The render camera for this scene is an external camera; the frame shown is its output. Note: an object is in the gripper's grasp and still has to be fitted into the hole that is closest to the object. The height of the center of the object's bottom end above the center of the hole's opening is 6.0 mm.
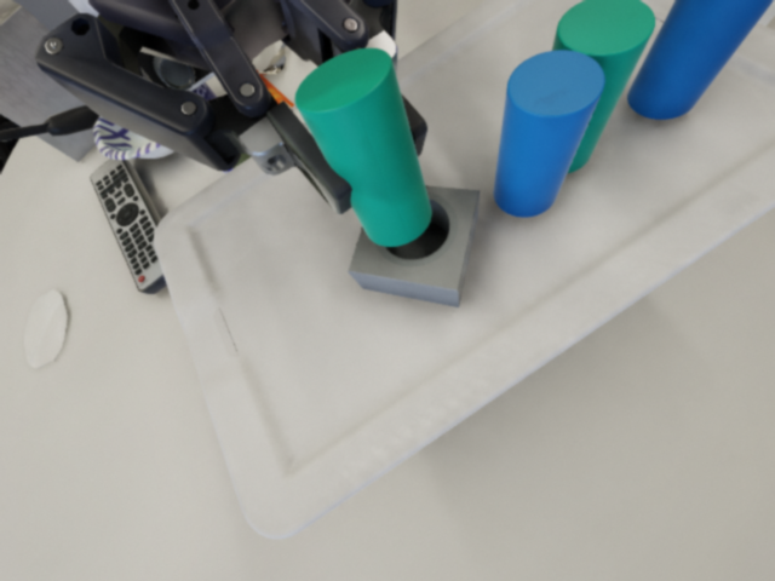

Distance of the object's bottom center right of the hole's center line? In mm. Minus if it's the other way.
-5.5
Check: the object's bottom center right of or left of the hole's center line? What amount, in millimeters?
5.5 mm left
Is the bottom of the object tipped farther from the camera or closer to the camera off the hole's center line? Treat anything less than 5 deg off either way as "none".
Closer
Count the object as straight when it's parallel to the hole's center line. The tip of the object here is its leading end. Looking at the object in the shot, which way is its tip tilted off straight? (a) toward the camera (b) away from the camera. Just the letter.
a
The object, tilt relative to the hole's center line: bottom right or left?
Right
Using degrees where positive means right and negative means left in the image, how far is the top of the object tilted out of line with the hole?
-2°
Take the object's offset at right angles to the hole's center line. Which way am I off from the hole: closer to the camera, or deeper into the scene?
Deeper into the scene.
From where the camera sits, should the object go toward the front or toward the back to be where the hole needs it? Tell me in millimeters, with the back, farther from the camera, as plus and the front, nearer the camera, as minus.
-2.7 mm
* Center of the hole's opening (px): (414, 227)
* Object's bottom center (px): (397, 219)
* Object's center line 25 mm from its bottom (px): (379, 173)
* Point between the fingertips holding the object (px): (382, 177)
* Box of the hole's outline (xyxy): [380, 197, 449, 259]
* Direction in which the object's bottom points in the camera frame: [0.29, 0.49, 0.82]
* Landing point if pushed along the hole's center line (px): (400, 226)
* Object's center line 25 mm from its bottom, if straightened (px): (384, 183)
